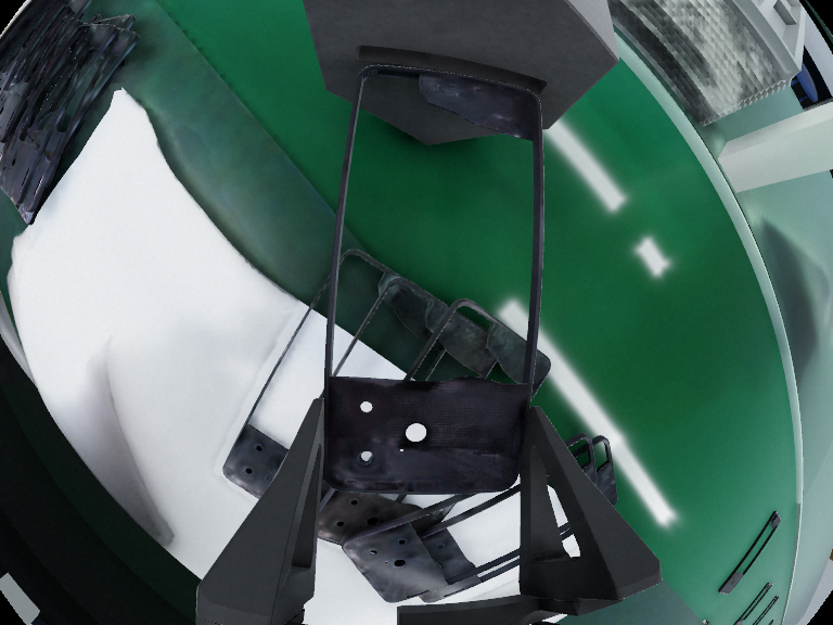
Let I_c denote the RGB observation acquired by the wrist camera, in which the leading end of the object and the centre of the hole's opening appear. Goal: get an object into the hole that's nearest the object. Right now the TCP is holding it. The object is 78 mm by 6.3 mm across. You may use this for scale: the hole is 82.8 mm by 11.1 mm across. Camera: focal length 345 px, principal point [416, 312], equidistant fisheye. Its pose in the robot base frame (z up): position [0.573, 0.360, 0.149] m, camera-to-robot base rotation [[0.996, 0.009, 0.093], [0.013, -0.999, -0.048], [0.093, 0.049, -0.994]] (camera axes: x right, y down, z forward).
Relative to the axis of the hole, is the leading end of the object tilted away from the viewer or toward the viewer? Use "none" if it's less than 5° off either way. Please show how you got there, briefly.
Leading end at [452, 76]
50 mm back along its center line: [447, 180]
If it were straight, that would be at [439, 180]
The difference has a component of 0.7 px toward the viewer
At about 0.9 px/mm, that's 0.7 / 0.9 = 0.8 mm
Its back end leans asin(0.8 / 50) = 1° that way, so its leading end points away from the viewer
Final answer: none
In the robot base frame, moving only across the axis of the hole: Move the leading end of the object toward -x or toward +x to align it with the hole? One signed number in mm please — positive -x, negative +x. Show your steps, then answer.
Move to the right ≈ -0.3 mm, along [0.99, -0.12, 0.11]
Move away from the viewer ≈ -1.5 mm, along [0.11, -0.01, -0.99]
x: -0.3 × 0.99 + -1.5 × 0.11 = -0.5 mm
Final answer: +0.5
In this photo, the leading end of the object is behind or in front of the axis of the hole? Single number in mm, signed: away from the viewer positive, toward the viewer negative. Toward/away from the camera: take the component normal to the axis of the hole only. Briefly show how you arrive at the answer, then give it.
Leading end at [452, 76], hole at [453, 65]
Gap along the axis ≈ 5.2 mm
Pushed straight in, it lands at [453, 67]
Its miss has a component of 2.1 px away from the viewer
Scale that way ≈ 1.36 px/mm
Offset = 2.1 / 1.36 = 1.5 mm
Final answer: +1.5
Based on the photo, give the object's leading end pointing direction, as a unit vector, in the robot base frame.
[0.06, 1.00, -0.02]
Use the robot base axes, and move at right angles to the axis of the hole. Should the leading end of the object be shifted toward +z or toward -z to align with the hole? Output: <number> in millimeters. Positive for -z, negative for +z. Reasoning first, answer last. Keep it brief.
Move to the right ≈ -0.3 mm, along [0.99, -0.12, 0.11]
Move away from the viewer ≈ -1.5 mm, along [0.11, -0.01, -0.99]
z: -0.3 × 0.11 + -1.5 × -0.99 = 1.5 mm
Final answer: -1.5
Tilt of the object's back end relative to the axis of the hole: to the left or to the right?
right
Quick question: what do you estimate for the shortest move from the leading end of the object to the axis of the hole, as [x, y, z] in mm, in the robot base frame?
[-0.5, 0.1, 1.5]
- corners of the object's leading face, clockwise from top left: [367, 62], [534, 89], [528, 96], [367, 71]
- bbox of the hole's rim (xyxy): [355, 44, 548, 94]
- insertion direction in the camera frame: [0.13, -0.99, -0.04]
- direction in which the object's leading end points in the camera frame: [0.08, -1.00, -0.02]
